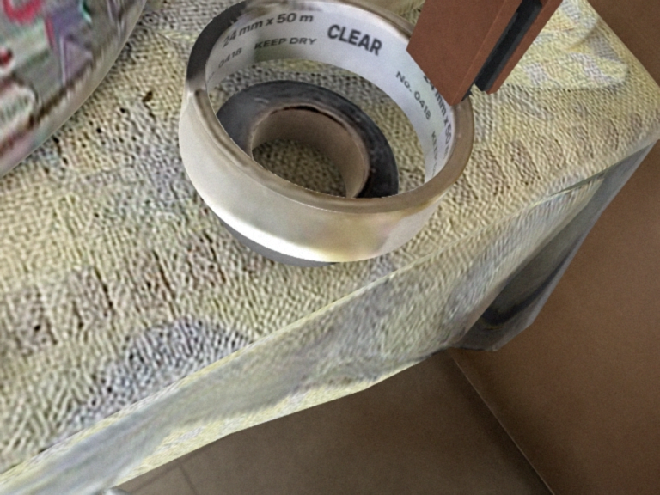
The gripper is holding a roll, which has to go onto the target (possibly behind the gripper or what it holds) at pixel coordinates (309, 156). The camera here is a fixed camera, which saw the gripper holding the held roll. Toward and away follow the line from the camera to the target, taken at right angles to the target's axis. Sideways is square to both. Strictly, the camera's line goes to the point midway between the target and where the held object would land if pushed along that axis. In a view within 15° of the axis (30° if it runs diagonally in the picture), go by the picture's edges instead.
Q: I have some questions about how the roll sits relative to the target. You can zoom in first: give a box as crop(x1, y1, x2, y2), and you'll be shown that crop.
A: crop(140, 0, 520, 380)
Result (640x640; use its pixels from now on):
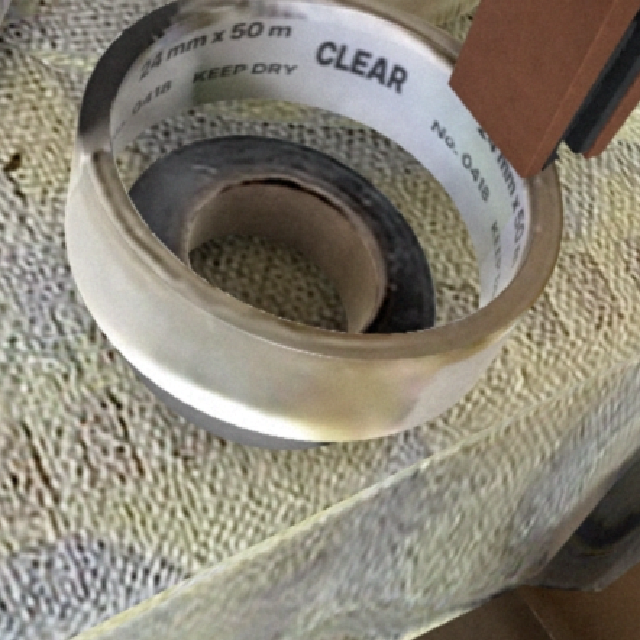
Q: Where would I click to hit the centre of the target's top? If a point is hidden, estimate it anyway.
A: (284, 263)
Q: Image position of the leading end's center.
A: (295, 243)
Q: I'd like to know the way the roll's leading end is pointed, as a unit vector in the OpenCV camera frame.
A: [-0.27, 0.50, 0.82]
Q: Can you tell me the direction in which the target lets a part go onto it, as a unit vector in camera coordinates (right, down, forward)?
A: [-0.30, 0.44, 0.84]
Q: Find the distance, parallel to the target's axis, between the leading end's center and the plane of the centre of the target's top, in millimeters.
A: 7 mm
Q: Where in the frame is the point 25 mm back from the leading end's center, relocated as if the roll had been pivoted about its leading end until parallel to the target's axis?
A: (333, 166)
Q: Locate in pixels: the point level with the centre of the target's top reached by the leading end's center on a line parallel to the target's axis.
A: (287, 261)
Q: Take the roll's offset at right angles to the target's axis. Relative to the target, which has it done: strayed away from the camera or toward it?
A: away
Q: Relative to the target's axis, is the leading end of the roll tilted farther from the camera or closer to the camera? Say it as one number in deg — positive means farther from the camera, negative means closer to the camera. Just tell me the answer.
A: -2
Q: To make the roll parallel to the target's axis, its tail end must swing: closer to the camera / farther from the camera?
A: closer
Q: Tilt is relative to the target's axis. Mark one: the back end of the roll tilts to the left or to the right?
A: left
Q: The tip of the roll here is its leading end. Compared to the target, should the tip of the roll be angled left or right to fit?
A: Left.
